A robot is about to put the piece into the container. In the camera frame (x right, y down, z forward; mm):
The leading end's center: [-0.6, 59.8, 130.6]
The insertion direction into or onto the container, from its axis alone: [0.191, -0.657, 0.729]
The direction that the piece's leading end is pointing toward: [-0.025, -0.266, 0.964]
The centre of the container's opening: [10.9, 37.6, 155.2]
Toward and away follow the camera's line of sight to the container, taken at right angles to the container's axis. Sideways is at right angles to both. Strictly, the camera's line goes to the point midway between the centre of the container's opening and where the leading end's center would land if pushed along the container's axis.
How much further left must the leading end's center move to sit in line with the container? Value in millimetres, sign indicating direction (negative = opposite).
-5.0

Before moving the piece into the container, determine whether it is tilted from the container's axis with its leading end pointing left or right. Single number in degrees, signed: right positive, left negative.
-9

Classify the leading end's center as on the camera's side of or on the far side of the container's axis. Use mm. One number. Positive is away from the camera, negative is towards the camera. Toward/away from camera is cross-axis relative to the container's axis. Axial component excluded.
0.4

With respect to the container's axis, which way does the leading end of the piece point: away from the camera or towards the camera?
Away
